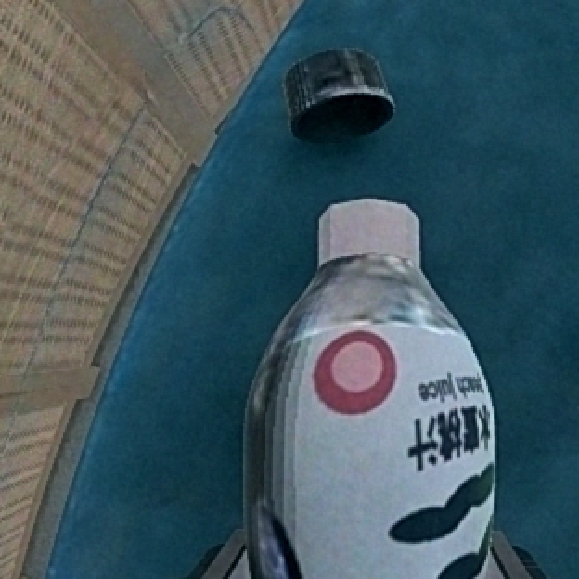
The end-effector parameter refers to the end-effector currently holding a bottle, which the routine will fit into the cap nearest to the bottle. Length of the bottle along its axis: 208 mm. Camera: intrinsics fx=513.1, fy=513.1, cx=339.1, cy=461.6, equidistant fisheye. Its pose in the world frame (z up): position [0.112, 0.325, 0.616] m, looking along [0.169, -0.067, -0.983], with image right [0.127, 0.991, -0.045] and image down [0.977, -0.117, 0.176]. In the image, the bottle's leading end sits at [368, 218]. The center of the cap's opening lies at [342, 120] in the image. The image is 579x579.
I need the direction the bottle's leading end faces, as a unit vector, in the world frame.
[-0.99, 0.12, -0.10]
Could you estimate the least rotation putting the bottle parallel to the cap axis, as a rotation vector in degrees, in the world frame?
[0, 6, 12]
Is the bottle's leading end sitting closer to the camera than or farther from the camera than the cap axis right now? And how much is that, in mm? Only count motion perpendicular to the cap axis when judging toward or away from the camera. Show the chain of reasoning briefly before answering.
Leading end at [368, 218], cap at [342, 120]
Gap along the axis ≈ 37.4 mm
Pushed straight in, it lands at [340, 109]
Its miss has a component of 11.3 px closer to the camera
Scale that way ≈ 1.46 px/mm
Offset = 11.3 / 1.46 = 7.7 mm
Final answer: Closer, 7.7 mm
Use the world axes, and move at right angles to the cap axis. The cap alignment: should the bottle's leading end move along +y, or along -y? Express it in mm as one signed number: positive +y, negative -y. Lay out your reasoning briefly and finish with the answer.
Move right ≈ -0.2 mm, along [-0.09, 0.99, 0.08]
Move farther from the camera ≈ 7.7 mm, along [-0.01, 0.08, -1.00]
y: -0.2 × 0.99 + 7.7 × 0.08 = 0.4 mm
Final answer: 0.4
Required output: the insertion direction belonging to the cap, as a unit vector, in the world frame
[-1.00, -0.09, 0.00]
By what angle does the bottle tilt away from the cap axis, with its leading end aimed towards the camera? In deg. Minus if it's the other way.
-7
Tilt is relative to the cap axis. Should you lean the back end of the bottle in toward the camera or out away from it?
away
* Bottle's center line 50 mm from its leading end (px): [369, 392]
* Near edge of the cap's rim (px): [337, 98]
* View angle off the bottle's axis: 67°
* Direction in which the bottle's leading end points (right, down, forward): [0.00, -1.00, -0.08]
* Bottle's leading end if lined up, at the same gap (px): [369, 225]
